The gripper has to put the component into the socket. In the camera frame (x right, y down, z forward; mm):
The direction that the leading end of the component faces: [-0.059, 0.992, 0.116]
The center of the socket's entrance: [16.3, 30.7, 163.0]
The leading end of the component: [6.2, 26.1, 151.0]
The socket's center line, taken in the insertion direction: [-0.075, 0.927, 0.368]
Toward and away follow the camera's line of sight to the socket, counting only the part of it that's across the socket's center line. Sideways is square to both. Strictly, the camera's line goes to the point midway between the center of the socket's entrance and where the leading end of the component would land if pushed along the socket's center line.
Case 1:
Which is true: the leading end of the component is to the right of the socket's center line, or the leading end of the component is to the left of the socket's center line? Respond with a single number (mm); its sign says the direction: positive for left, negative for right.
9
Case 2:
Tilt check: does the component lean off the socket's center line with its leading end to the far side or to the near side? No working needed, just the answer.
Near side
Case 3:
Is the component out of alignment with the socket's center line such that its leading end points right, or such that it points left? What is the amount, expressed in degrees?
Right, 3°
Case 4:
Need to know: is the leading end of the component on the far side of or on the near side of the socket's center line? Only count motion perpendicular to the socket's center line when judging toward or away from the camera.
Near side
